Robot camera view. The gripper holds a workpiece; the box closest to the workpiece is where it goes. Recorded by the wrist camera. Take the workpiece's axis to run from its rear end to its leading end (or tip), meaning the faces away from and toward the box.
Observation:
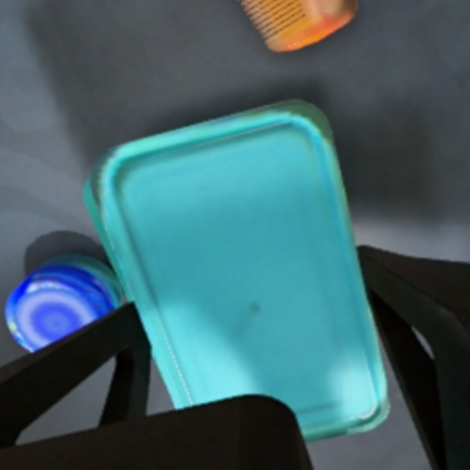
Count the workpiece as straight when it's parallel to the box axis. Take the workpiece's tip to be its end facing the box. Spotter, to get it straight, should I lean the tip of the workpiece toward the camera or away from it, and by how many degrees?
Toward the camera, 7°
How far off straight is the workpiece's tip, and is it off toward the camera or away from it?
7°, away from the camera
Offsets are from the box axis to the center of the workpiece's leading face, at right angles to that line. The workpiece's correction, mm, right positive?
-7.9 mm
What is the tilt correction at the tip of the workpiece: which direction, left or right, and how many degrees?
Left, 3°
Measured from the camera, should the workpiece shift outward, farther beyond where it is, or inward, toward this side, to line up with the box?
Outward
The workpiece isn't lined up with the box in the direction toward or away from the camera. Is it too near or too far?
Too near
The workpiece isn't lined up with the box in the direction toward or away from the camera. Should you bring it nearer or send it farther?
Farther
